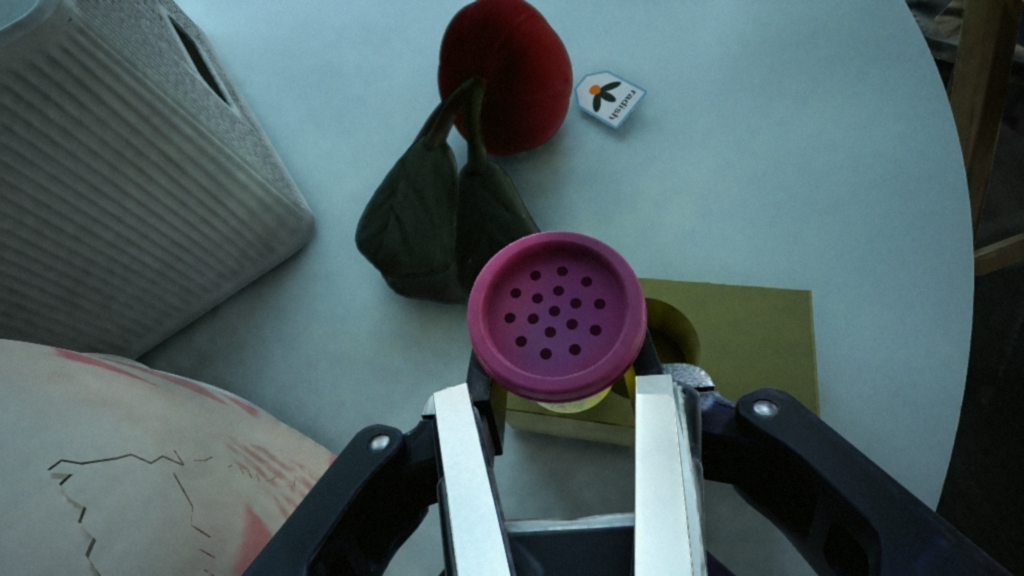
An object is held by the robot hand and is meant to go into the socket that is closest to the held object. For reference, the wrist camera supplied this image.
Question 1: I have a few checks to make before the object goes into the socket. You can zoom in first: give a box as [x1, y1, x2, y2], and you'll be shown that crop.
[300, 140, 710, 550]
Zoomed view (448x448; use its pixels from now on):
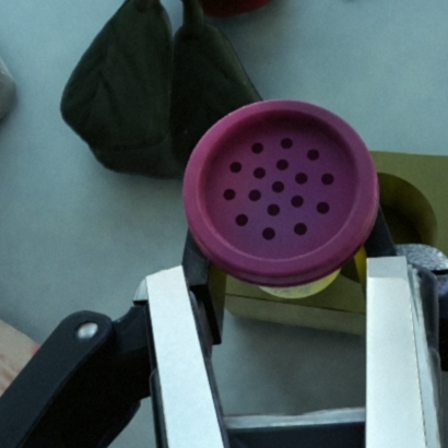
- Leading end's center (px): (291, 244)
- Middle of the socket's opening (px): (374, 226)
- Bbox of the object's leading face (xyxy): [239, 195, 346, 298]
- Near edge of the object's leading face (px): (290, 298)
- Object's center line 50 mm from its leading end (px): (278, 188)
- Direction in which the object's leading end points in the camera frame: [0.17, 0.43, 0.89]
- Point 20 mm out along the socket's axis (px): (378, 207)
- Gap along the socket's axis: 13.2 mm
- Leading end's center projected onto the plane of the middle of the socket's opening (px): (294, 255)
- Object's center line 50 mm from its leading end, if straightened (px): (277, 191)
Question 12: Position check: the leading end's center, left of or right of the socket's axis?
Left
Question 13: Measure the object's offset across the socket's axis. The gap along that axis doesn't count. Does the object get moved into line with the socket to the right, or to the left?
right
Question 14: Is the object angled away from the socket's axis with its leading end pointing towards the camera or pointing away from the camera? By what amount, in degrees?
Towards, 1 deg
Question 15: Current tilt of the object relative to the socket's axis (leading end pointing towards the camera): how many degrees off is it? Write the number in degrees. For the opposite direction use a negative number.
1
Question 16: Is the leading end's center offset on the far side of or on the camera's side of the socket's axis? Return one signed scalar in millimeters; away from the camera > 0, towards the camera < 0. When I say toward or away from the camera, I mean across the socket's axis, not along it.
-11.0
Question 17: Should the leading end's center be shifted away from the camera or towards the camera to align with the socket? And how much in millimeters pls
Away, 11.0 mm
